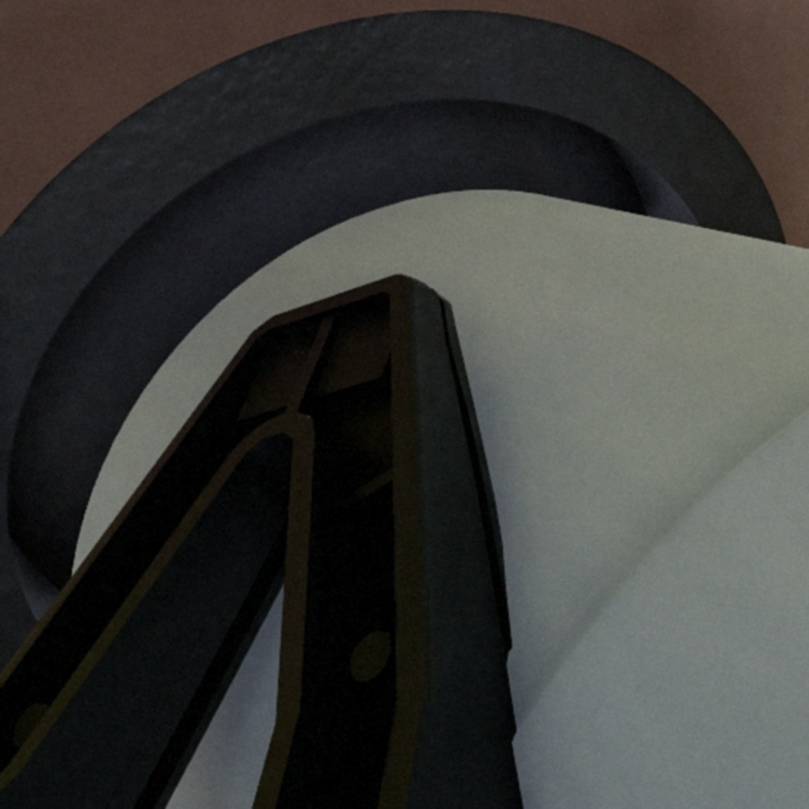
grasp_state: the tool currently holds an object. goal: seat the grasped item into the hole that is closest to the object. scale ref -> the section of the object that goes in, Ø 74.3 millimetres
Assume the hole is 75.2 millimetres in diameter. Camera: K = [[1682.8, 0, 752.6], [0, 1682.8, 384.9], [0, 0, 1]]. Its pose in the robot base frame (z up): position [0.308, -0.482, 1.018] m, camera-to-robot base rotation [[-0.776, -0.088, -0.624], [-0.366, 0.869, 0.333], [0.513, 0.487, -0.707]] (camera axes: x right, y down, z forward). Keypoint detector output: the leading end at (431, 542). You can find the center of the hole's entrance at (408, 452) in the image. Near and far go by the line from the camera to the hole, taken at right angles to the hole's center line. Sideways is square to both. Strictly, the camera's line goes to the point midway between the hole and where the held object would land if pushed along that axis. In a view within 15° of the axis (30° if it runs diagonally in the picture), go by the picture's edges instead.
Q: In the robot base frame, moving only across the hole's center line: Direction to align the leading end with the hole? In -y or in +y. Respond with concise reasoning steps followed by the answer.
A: Move right ≈ 3.2 mm, along [-0.70, -0.72, 0.00]
Move away from the camera ≈ -1.4 mm, along [-0.72, 0.70, 0.00]
y: 3.2 × -0.72 + -1.4 × 0.7 = -3.3 mm
Answer: -y
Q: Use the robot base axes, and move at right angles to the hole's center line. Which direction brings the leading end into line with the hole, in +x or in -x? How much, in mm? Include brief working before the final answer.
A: Move right ≈ 3.2 mm, along [-0.70, -0.72, 0.00]
Move away from the camera ≈ -1.4 mm, along [-0.72, 0.70, 0.00]
x: 3.2 × -0.7 + -1.4 × -0.72 = -1.2 mm
Answer: 1.2 mm -x
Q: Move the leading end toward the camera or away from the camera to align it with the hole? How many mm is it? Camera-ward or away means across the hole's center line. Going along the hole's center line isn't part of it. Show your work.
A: Leading end at (431, 542), hole at (408, 452)
Gap along the axis ≈ 11.5 mm
Pushed straight in, it lands at (387, 479)
Its miss has a component of 10.6 px away from the camera
Scale that way ≈ 7.72 px/mm
Offset = 10.6 / 7.72 = 1.4 mm
Answer: 1.4 mm toward
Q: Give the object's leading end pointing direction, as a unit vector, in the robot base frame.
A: [0.10, 0.19, -0.98]
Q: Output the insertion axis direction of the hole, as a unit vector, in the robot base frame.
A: [0.00, 0.00, -1.00]
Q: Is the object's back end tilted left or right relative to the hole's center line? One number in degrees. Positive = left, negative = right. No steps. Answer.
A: -12
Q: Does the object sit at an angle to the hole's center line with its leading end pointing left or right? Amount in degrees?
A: 12° left
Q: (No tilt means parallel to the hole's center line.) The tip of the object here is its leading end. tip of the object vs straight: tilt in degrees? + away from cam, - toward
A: +3°
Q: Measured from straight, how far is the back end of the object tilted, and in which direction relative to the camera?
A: 3°, toward the camera
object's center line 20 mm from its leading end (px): (549, 631)
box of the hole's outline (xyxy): [8, 100, 729, 749]
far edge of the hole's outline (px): (552, 660)
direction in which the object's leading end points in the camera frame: [-0.65, -0.32, 0.69]
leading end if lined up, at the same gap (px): (453, 514)
